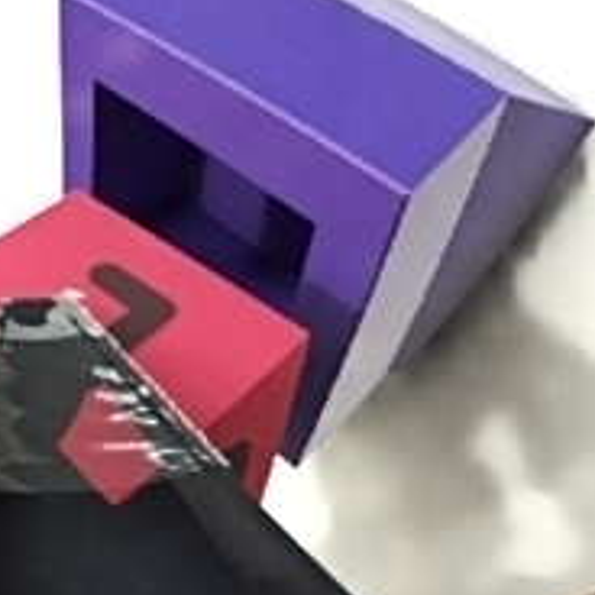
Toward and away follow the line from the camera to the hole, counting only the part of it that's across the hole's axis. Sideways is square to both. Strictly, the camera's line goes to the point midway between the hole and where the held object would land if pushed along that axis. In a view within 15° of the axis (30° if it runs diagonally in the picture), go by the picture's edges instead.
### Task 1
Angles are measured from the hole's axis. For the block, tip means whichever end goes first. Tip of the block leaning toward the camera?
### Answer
No

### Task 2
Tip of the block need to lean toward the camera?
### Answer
Yes

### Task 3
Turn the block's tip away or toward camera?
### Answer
toward

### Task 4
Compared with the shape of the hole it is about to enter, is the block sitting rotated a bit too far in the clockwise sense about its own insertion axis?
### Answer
No

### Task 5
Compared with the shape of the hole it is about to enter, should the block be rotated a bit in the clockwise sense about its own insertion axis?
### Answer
Yes

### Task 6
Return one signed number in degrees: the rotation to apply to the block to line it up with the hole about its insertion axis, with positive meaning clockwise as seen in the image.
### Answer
5.7

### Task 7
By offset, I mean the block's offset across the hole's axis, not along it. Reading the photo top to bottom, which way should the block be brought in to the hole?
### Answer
Toward the top

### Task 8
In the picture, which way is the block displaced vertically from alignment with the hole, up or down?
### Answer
Down
